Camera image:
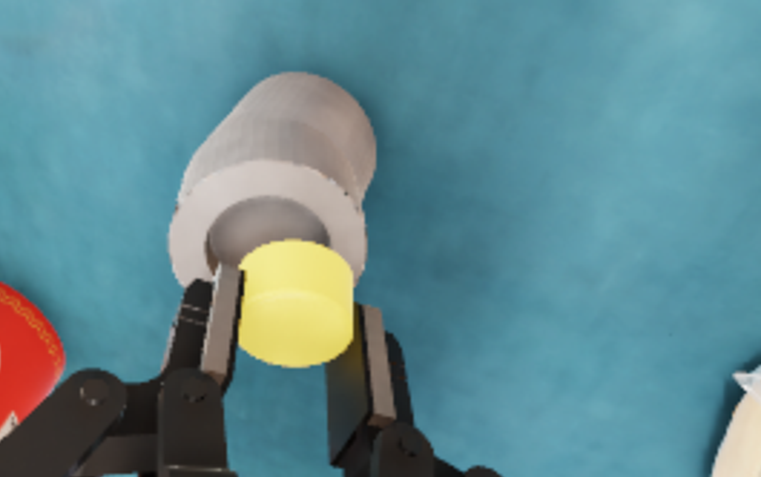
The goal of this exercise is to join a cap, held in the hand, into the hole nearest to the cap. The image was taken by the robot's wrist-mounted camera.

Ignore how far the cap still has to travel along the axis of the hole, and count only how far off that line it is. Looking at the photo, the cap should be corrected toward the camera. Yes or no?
No
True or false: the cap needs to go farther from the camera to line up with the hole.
True
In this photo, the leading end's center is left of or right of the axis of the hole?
Right
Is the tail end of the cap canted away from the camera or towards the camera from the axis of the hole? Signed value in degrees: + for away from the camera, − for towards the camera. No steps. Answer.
13
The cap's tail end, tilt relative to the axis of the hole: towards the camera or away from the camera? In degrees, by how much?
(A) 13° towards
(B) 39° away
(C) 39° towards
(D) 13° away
D
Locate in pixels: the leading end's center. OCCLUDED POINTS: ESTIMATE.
(294, 281)
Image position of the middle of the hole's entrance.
(268, 251)
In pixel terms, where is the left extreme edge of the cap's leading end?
(236, 278)
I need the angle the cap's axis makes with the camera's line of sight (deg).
48°
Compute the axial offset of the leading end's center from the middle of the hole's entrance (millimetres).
17.5 mm
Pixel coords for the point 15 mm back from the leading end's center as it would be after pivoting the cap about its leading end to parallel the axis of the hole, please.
(295, 316)
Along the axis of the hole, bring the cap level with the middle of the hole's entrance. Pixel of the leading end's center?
(293, 246)
